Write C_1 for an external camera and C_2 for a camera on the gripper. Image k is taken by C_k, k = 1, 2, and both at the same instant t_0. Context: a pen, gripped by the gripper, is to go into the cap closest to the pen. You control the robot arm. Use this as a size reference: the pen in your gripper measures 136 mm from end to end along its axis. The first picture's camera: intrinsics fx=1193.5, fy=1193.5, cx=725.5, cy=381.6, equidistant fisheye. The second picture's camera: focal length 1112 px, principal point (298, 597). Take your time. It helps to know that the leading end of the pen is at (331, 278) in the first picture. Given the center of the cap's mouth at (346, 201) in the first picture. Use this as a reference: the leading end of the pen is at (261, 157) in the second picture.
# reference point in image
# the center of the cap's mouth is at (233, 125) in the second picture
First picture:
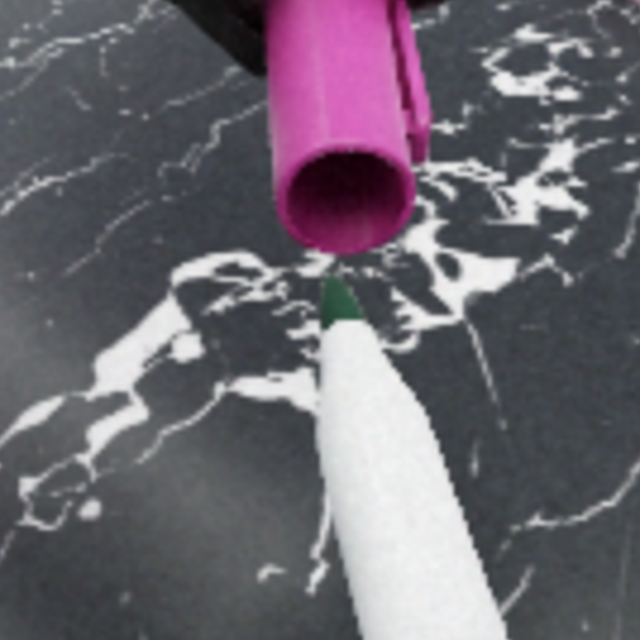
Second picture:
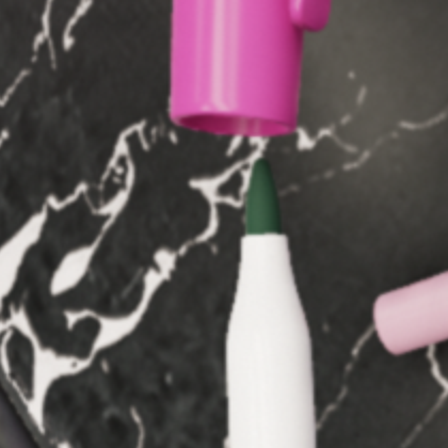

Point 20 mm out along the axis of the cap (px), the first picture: (373, 388)
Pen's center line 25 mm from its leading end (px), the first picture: (402, 536)
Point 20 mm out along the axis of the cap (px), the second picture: (222, 363)
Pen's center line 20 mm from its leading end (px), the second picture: (270, 381)
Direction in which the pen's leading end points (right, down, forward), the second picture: [-0.03, -0.97, -0.22]
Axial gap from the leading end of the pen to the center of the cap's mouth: 1.7 mm
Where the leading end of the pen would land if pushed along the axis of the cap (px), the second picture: (262, 137)
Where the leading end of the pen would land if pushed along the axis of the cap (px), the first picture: (329, 264)

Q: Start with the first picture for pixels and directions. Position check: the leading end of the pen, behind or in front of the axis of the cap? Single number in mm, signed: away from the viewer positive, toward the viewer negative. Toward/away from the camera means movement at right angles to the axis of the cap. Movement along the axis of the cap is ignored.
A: 5.9

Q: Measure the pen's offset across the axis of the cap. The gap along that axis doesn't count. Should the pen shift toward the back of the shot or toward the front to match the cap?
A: Toward the front

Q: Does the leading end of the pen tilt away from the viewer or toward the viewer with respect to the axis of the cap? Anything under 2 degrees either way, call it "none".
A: Toward

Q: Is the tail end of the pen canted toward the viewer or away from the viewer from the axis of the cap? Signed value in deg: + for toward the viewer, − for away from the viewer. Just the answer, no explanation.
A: -3

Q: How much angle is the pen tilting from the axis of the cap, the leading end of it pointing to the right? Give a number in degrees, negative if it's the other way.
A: -5

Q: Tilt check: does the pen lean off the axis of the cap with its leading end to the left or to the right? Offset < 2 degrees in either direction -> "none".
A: Left
